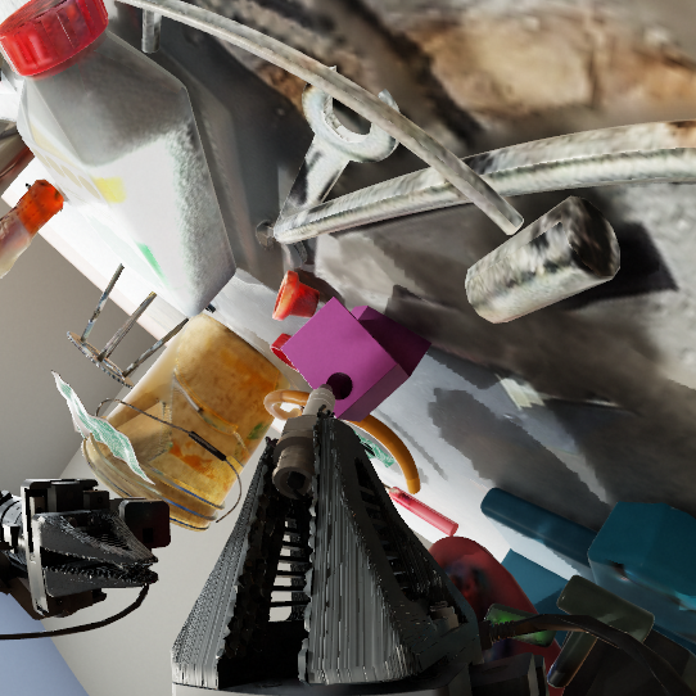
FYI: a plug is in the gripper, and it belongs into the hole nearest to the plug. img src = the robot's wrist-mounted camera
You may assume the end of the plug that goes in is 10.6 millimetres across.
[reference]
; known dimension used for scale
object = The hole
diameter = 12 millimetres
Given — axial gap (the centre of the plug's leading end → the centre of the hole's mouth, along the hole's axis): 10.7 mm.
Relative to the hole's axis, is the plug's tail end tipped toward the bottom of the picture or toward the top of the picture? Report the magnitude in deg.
29° down
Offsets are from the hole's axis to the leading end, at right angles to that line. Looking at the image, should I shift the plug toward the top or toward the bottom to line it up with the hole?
Shift it toward the top of the image.
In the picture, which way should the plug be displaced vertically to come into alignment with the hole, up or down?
Up
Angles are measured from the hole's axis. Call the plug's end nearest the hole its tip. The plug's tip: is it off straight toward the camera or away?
Away, by 22°.
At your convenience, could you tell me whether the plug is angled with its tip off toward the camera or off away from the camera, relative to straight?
Away
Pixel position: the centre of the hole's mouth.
[339, 386]
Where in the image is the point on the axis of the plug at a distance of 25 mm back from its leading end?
[314, 423]
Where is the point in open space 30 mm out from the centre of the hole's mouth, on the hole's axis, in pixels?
[314, 376]
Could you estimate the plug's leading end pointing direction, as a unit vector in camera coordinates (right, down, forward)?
[0.23, -0.45, 0.86]
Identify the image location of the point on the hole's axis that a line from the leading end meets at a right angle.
[331, 382]
